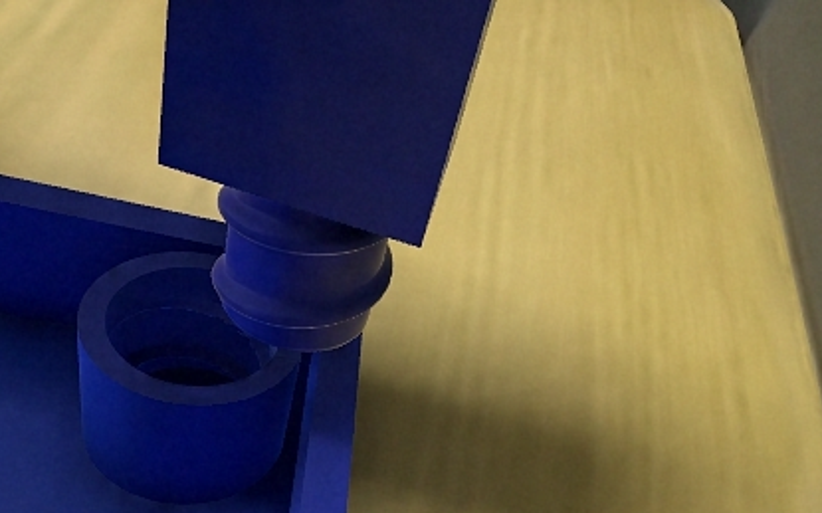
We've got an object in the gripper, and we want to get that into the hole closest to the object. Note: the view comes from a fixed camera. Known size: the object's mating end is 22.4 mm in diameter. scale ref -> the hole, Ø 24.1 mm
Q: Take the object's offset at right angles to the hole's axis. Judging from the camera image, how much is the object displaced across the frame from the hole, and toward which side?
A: 13.1 mm toward the right
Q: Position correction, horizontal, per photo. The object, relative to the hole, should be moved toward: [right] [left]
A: Left
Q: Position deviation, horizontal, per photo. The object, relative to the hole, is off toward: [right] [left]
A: Right
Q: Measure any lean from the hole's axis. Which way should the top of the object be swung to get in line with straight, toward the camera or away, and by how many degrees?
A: Toward the camera, 7°
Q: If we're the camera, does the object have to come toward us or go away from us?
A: away from us
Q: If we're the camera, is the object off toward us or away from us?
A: toward us
